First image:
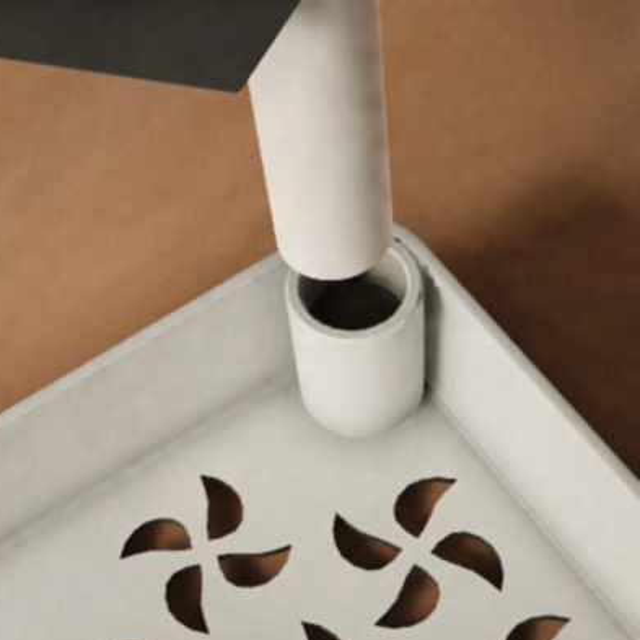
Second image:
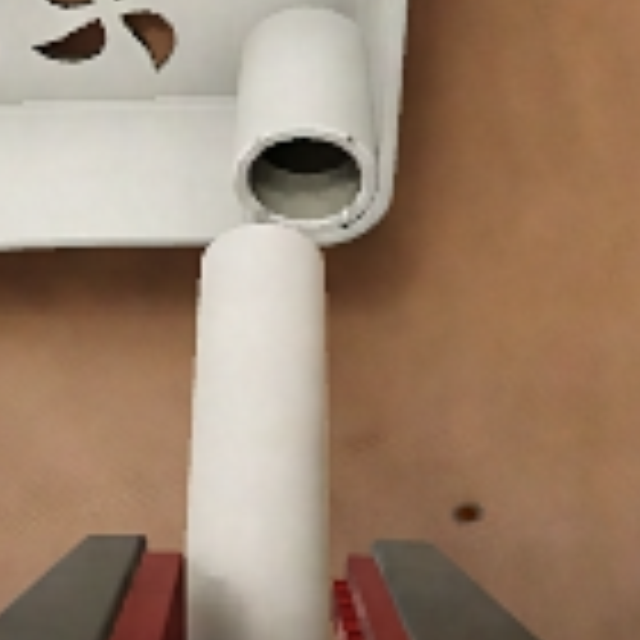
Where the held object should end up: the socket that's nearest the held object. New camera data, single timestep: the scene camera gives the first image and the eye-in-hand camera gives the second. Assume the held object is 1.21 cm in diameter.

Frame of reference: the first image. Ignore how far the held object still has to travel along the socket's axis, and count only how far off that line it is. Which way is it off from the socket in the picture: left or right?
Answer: Left
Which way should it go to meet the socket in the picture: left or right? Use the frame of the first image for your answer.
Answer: Right
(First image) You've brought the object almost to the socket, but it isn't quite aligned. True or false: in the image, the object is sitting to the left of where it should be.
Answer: True
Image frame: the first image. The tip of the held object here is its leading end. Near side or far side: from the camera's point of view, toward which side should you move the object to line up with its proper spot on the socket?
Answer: Far side
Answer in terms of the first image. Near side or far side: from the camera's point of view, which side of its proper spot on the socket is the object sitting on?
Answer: Near side
